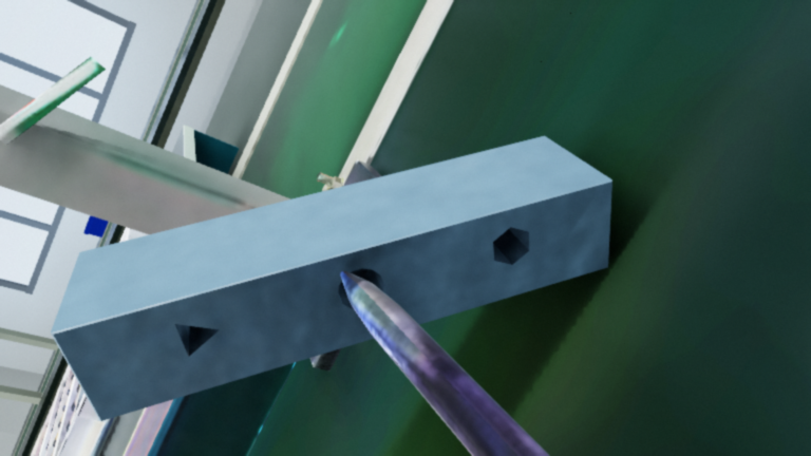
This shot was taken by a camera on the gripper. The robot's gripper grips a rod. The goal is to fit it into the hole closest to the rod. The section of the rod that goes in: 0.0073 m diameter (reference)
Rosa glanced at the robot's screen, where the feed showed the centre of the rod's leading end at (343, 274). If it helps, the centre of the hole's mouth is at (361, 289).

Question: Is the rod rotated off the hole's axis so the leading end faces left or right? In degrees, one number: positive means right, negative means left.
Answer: -11
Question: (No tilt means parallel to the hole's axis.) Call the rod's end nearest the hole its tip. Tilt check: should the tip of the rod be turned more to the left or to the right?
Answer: right
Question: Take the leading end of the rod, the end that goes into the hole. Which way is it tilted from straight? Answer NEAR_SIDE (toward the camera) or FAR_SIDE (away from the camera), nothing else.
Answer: FAR_SIDE
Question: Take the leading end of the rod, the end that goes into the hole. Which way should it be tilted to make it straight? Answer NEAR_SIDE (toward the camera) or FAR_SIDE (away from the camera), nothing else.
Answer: NEAR_SIDE
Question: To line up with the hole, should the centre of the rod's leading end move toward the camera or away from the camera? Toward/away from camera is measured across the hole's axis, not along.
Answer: Away
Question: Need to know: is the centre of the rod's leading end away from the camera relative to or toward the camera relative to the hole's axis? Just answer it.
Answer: Toward
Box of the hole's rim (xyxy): [338, 268, 384, 309]
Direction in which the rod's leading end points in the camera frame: [-0.45, -0.33, 0.83]
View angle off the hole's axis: 36°
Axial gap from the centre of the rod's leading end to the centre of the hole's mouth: 0.24 cm
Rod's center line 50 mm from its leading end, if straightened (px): (400, 418)
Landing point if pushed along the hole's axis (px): (341, 269)
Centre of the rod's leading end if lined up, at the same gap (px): (363, 294)
